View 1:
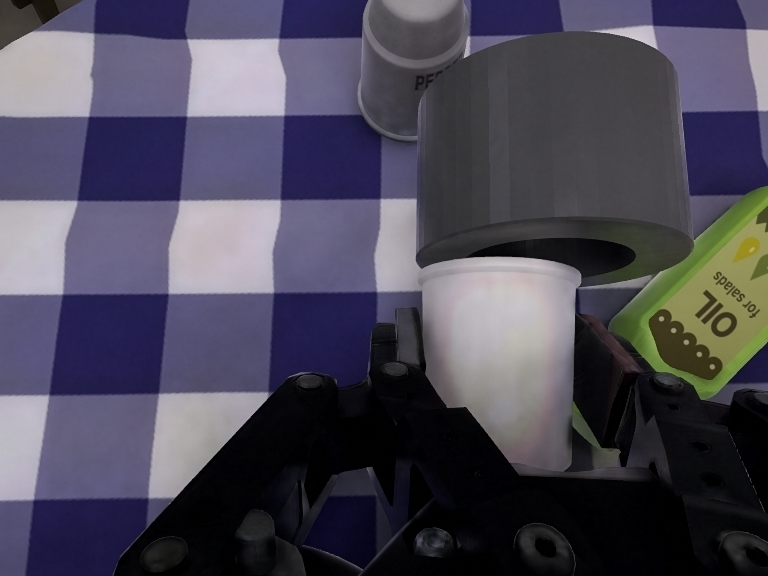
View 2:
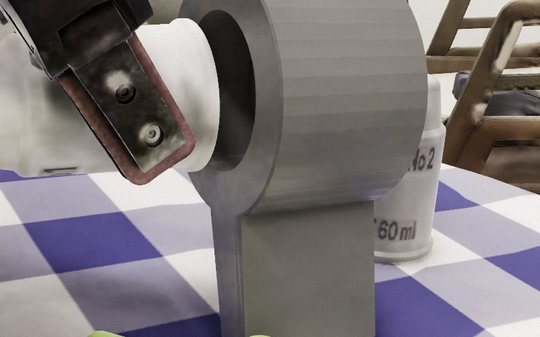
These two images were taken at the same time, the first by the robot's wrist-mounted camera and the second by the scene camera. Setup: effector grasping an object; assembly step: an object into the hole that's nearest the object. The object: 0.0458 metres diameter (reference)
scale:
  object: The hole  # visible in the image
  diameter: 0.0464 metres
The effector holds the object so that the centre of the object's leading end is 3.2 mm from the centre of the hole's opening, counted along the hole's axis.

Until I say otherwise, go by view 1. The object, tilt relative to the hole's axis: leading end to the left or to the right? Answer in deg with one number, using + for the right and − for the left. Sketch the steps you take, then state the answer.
Leading end at (497, 276)
30 mm back along its center line: (496, 381)
If it were straight, that would be at (498, 381)
The difference has a component of 2.6 px to the left
At about 3.67 px/mm, that's 2.6 / 3.67 = 0.7 mm
Its tail end leans asin(0.7 / 30) = 1° that way, so its leading end points to the right
=> 1
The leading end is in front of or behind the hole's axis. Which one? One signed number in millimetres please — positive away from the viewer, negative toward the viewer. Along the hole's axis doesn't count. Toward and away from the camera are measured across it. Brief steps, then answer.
View 1: leading end at (497, 276), hole at (545, 262)
View 2: leading end at (189, 95), hole at (217, 91)
Let g be the gap along the axis, d the offset away from view 1's camera, and s the offset to the right in view 1
s ≈ -13.6 mm
In view 1 it looks 3.2 mm out along the axis: 0.97 g + 0.25 d + 0.01 s = 3.2
In view 2 it looks 0.8 mm across the axis (down is positive): 1.0 d + 0.04 s = 0.8
Solving: g = 3.1 mm, d = 1.3 mm
=> 1.3
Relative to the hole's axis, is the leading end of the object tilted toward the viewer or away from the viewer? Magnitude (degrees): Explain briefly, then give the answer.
If it were straight, the object would be seen about 76° from end-on
It's seen about 77° from end-on
Its tail end leans 77 - 76 = 1° away from the viewer, so its leading end points toward the viewer
=> 1° toward
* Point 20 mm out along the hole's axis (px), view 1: (548, 333)
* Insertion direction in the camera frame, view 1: [0.03, -0.98, 0.21]
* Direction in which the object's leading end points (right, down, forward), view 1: [0.05, -0.98, 0.19]
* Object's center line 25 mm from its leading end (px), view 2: (107, 100)
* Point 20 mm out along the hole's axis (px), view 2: (151, 94)
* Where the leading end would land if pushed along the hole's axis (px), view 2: (198, 95)
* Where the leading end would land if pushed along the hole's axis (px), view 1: (496, 265)
